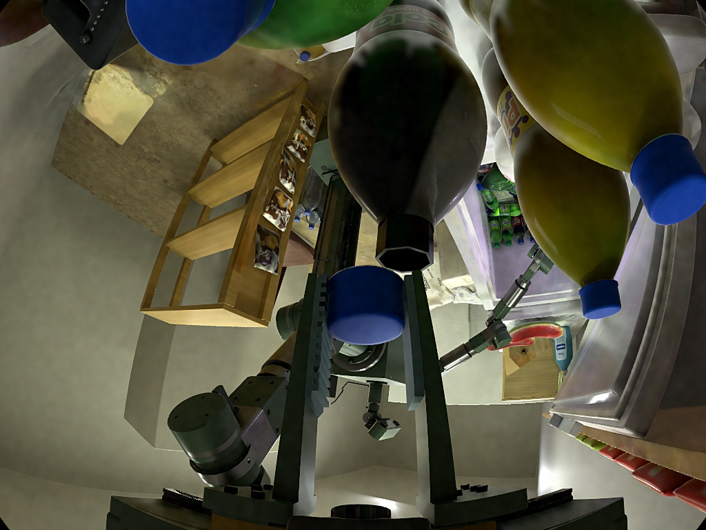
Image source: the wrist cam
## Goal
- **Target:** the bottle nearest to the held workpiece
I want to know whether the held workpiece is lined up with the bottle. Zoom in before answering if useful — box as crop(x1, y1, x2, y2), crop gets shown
crop(260, 210, 460, 410)
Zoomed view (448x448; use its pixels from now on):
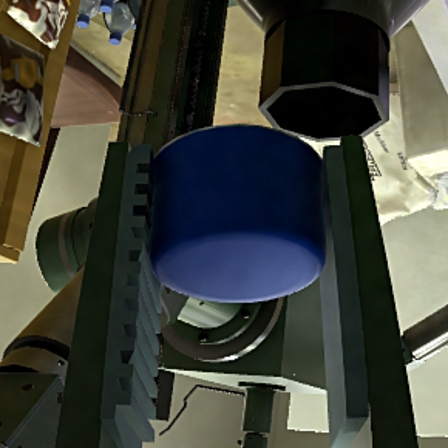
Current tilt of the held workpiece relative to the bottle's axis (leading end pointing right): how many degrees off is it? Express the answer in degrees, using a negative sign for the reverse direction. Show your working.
Leading end at (236, 178)
10 mm back along its center line: (237, 227)
If it were straight, that would be at (230, 231)
The difference has a component of 6.7 px right
At about 5.82 px/mm, that's 6.7 / 5.82 = 1.2 mm
Its rear end leans asin(1.2 / 10) = 7° that way, so its leading end points left
=> -7
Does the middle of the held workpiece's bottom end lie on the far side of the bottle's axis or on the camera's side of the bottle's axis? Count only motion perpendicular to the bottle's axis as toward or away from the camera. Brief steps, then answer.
Leading end at (236, 178), bottle at (324, 114)
Gap along the axis ≈ 15.5 mm
Pushed straight on, it lands at (245, 102)
Its miss has a component of 6.5 px towards the camera
Scale that way ≈ 2.45 px/mm
Offset = 6.5 / 2.45 = 2.7 mm
=> Camera's side
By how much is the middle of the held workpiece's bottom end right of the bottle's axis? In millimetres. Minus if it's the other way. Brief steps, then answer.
Leading end at (236, 178), bottle at (324, 114)
Gap along the axis ≈ 15.5 mm
Pushed straight on, it lands at (245, 102)
Its miss has a component of 80.2 px left
Scale that way ≈ 5.28 px/mm
Offset = 80.2 / 5.28 = 15.2 mm
=> -15.2
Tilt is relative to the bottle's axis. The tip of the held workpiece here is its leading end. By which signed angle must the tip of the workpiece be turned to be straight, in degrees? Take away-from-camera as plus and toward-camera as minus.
-12°
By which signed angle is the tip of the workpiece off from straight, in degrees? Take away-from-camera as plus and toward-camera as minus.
+12°
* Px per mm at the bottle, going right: 5.2
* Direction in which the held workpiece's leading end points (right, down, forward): [0.01, -0.79, 0.62]
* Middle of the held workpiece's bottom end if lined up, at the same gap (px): (320, 190)
